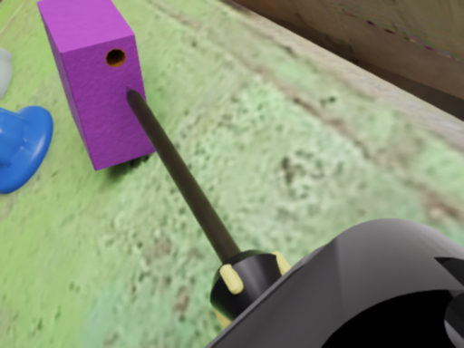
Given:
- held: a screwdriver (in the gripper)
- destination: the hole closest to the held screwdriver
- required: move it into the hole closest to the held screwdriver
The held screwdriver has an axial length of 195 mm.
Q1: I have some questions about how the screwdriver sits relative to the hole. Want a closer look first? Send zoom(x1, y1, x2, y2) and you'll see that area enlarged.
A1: zoom(70, 0, 190, 120)
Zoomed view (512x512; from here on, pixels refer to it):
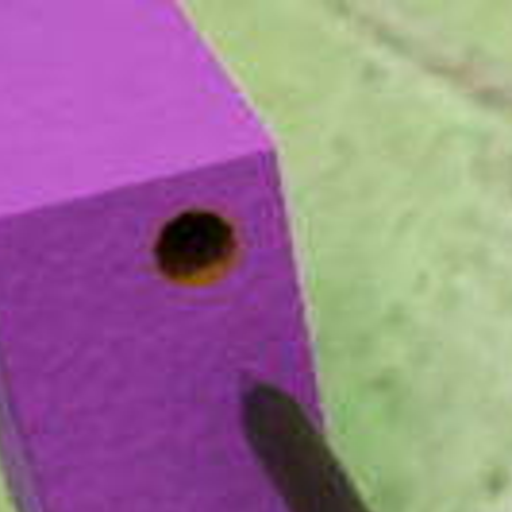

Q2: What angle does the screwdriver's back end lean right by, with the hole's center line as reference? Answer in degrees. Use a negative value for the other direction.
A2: 1

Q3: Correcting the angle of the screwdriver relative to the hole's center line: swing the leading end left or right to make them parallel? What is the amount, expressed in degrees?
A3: 1° right

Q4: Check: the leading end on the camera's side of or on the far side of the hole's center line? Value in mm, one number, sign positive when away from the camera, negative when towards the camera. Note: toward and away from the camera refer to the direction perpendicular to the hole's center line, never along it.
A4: 8.1
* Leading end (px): [239, 365]
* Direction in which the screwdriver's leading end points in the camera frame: [-0.44, -0.60, 0.67]

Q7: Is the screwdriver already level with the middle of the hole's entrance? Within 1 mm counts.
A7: No
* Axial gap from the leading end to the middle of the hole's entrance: 7.0 mm
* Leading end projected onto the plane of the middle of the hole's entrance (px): [216, 327]
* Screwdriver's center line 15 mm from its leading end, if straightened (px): [291, 455]
